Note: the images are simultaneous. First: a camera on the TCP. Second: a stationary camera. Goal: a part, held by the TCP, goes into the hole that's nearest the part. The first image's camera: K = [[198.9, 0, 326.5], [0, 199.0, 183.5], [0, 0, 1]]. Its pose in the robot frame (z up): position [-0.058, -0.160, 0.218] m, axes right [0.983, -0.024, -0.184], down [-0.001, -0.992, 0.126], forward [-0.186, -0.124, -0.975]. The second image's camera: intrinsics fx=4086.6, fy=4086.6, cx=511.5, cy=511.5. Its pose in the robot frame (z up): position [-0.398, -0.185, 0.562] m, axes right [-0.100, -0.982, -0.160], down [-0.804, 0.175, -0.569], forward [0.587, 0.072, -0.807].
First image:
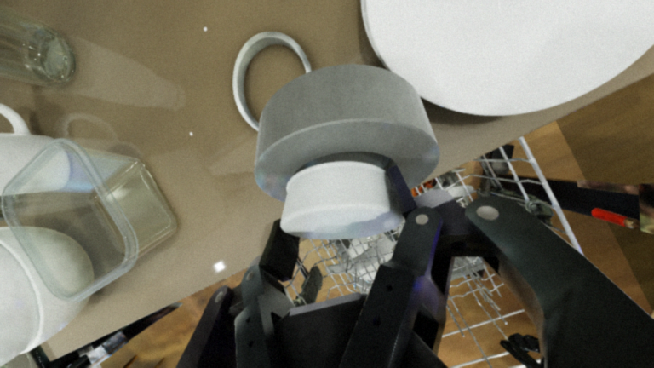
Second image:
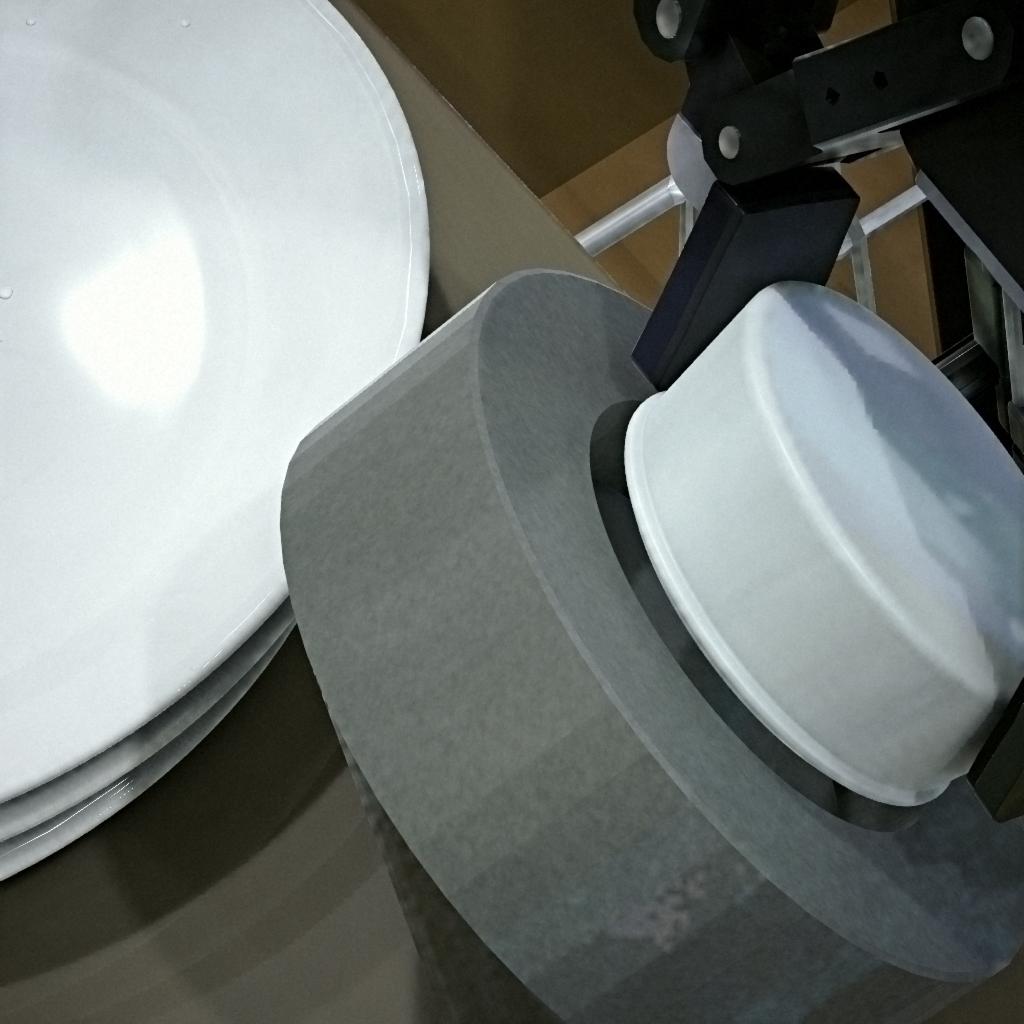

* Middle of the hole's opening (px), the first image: (345, 181)
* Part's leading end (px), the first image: (338, 186)
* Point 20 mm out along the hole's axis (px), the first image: (348, 208)
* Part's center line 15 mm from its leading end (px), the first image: (340, 207)
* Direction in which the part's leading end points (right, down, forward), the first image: [-0.04, -0.89, 0.45]
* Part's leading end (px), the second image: (779, 605)
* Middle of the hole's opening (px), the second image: (763, 612)
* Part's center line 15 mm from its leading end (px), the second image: (860, 547)
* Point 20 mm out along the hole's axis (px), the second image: (871, 534)
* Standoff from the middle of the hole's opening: 5.0 mm
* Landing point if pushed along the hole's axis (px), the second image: (753, 625)
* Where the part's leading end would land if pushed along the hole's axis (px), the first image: (337, 179)
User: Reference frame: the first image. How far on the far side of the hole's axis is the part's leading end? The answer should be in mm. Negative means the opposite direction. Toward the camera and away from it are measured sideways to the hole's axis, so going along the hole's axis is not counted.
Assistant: -4.0
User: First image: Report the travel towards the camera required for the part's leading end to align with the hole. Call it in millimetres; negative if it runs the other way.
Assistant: -4.0
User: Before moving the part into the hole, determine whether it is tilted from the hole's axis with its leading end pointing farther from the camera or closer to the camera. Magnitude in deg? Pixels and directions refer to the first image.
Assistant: 1° farther
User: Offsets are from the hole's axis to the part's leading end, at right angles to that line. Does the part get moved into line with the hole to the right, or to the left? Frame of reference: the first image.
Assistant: right
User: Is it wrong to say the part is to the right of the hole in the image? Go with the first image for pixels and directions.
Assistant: Yes
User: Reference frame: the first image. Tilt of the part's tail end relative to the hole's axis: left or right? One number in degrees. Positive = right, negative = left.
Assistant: -1
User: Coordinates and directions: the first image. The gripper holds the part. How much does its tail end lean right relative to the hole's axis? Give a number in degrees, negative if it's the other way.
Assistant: -1
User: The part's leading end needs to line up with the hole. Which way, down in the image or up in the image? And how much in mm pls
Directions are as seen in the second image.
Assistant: 0.6 mm up
